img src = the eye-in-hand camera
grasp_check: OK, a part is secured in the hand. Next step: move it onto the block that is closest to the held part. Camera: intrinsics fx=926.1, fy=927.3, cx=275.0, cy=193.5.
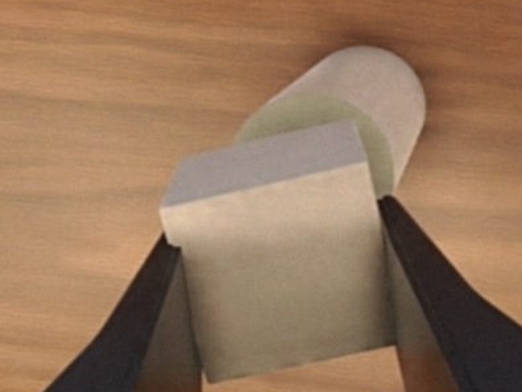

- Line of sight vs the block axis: 16°
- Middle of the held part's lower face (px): [284, 215]
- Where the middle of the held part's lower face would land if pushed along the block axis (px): [289, 189]
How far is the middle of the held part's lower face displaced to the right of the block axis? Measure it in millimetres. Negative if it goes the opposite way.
-3.6
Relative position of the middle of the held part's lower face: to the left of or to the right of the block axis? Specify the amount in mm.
Left, 3.6 mm
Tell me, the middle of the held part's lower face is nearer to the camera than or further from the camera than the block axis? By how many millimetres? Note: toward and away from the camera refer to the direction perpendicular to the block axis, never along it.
Further, 3.2 mm
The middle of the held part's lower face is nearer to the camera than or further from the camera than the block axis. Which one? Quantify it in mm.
Further, 3.2 mm
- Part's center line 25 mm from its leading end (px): [286, 271]
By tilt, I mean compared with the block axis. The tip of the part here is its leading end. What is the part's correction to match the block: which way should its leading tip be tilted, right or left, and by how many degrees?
Right, 4 degrees
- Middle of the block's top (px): [310, 175]
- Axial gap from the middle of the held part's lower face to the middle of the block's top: 15.3 mm
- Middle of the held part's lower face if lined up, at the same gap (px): [307, 201]
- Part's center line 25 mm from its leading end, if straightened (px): [274, 270]
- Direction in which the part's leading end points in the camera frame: [0.00, -0.30, 0.95]
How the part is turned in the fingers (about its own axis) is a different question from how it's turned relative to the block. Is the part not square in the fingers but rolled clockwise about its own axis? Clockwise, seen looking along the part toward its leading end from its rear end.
No
